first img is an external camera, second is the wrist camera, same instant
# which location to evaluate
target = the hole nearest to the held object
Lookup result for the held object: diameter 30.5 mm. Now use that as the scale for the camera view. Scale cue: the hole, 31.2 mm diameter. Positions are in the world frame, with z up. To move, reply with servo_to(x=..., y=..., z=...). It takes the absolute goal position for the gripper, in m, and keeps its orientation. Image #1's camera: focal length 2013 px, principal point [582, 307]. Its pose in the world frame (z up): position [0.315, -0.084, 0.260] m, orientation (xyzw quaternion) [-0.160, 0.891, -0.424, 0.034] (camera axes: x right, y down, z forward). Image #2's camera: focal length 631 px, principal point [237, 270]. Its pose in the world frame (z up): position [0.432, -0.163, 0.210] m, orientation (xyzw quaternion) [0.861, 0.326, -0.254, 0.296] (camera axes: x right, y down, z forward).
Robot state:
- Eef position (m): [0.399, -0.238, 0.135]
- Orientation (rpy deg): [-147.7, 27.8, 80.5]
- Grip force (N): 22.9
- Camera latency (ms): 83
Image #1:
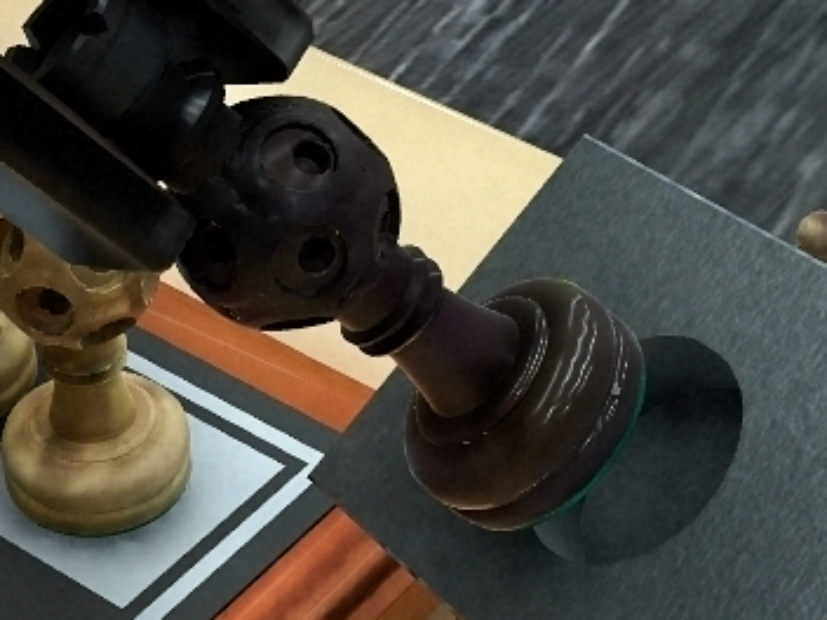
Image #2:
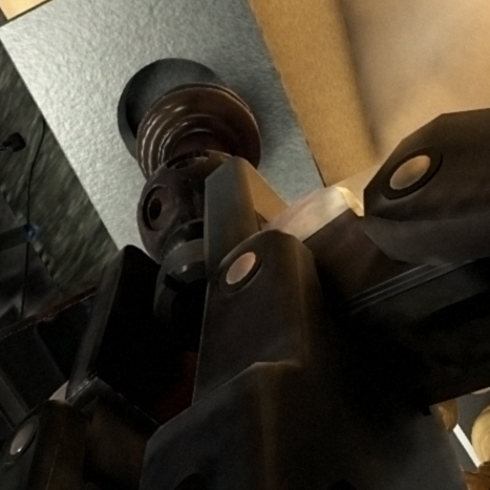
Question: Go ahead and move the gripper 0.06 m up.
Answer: servo_to(x=0.399, y=-0.238, z=0.195)

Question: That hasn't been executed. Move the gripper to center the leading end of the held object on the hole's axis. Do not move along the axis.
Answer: servo_to(x=0.393, y=-0.237, z=0.139)
